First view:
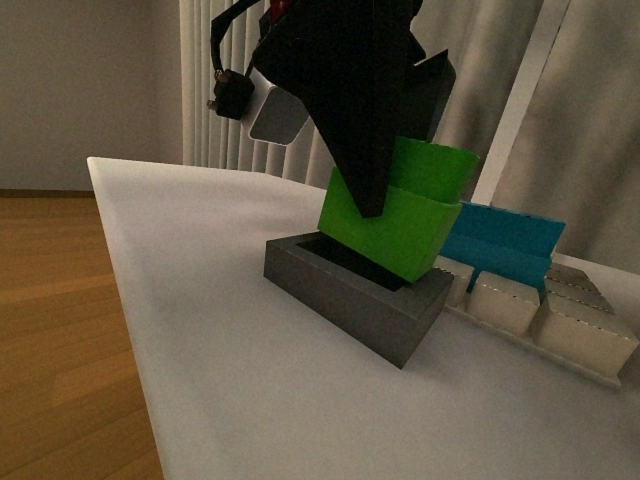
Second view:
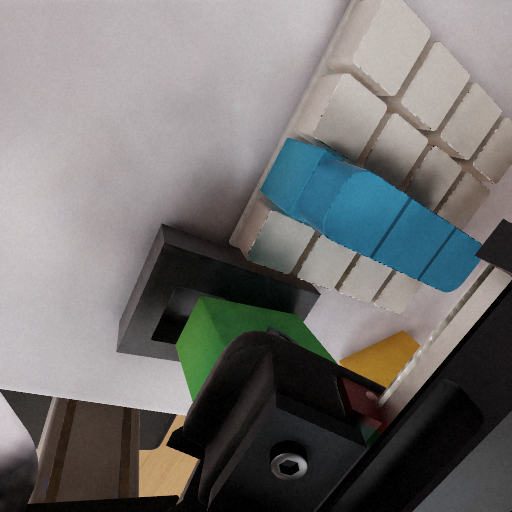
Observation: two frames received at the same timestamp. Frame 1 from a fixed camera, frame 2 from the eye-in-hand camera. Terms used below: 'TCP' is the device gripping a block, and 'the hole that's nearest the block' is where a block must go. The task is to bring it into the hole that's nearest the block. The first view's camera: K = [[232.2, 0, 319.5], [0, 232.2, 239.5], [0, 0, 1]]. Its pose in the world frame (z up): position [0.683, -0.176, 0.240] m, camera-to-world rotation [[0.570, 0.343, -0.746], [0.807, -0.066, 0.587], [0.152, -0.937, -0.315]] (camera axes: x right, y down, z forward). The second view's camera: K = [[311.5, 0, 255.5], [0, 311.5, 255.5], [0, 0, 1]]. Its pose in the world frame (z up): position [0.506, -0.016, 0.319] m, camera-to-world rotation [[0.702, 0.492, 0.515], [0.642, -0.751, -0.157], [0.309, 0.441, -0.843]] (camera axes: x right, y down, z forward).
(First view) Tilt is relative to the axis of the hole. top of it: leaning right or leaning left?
right

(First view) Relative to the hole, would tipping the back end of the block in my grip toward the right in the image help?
No

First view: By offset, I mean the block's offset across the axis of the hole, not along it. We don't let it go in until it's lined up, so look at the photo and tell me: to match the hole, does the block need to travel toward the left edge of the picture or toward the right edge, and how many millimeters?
Toward the left edge, 8.3 mm

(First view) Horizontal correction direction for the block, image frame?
left

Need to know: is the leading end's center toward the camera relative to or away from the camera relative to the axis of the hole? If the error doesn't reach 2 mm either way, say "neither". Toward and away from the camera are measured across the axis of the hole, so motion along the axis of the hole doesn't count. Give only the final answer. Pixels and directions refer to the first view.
away

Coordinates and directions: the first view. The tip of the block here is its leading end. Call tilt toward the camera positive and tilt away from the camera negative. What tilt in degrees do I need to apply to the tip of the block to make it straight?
+3°

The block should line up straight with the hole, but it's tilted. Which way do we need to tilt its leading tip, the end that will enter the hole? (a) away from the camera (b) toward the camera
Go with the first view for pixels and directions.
b

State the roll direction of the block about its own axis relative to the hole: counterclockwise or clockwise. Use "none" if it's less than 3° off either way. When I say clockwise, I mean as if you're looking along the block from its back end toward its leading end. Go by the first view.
none

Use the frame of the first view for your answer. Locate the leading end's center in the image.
(371, 247)

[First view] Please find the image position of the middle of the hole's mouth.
(353, 258)

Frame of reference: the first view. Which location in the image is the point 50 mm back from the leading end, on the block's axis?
(404, 158)

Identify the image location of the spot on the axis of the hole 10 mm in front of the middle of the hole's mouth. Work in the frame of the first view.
(357, 242)

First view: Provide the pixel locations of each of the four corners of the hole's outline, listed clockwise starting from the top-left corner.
(294, 244), (328, 236), (419, 273), (394, 292)

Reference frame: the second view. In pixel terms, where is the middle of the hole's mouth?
(222, 326)

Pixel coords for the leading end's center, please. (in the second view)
(241, 328)

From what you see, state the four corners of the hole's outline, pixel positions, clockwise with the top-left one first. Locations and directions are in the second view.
(176, 285), (286, 314), (259, 359), (150, 340)

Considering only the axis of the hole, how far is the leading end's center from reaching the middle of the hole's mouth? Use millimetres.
7.5 mm

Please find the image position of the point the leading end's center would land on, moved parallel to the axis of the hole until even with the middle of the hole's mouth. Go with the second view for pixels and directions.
(237, 319)

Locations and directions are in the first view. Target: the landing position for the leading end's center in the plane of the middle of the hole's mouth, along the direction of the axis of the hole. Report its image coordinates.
(368, 259)

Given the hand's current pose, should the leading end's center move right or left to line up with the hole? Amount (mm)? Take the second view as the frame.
left, 8.7 mm

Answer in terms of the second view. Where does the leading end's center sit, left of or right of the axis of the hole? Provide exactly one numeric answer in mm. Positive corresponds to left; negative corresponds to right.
-8.7
